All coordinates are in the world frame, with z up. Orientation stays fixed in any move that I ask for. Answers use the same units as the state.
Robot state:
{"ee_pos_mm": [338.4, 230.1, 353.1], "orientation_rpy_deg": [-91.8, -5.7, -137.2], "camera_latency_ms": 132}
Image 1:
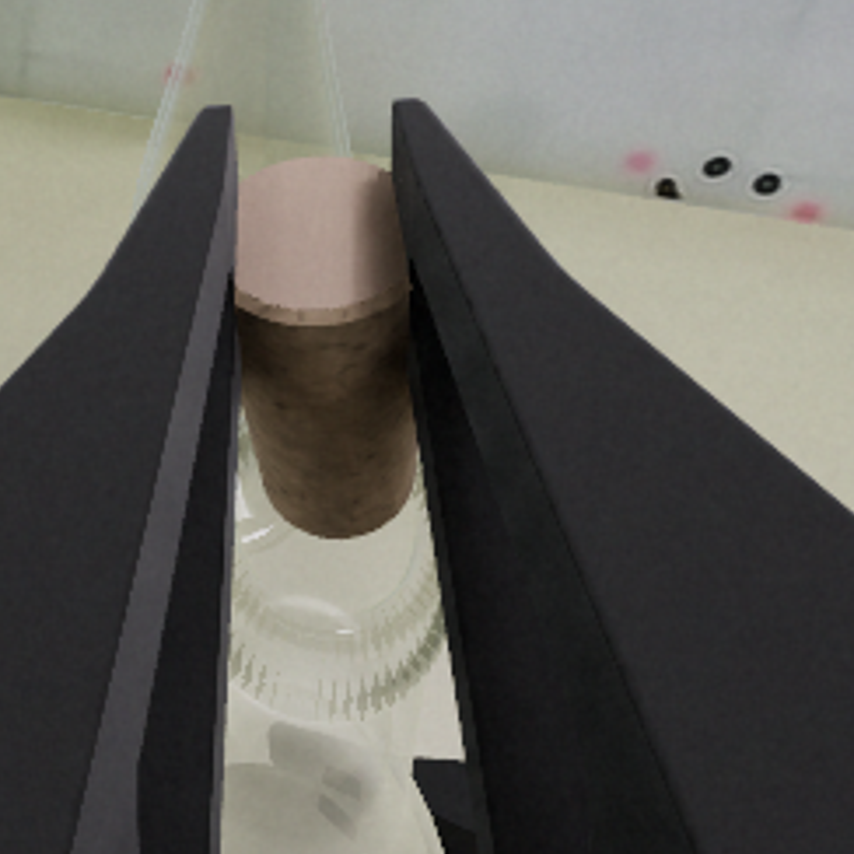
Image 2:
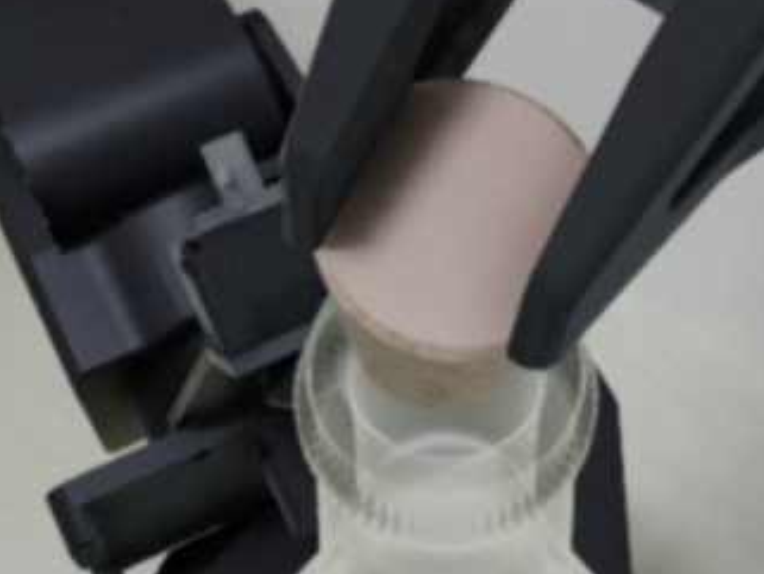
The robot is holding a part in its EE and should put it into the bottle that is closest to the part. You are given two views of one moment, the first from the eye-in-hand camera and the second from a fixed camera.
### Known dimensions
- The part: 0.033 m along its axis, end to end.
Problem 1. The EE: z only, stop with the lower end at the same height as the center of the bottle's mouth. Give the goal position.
[338.4, 230.1, 347.6]
